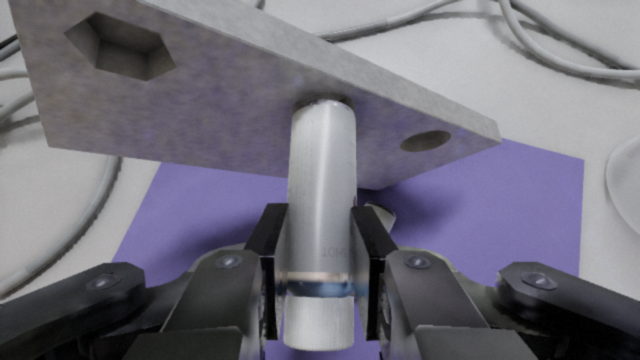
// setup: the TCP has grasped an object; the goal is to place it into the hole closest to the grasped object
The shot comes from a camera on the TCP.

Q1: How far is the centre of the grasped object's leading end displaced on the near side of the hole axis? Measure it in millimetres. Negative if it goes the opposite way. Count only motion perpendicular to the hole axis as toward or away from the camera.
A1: 1
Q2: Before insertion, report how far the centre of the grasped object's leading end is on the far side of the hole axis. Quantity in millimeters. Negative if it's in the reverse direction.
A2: -1
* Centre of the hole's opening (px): (322, 111)
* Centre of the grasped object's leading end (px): (323, 114)
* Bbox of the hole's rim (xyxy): [290, 92, 355, 126]
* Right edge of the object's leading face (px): (354, 114)
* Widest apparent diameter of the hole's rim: 65 px
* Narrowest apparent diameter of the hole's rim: 34 px
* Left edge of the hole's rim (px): (290, 114)
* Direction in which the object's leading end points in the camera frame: [0.03, -0.95, 0.31]
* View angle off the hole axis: 59°
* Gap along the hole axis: 2 mm
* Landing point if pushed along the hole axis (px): (323, 110)
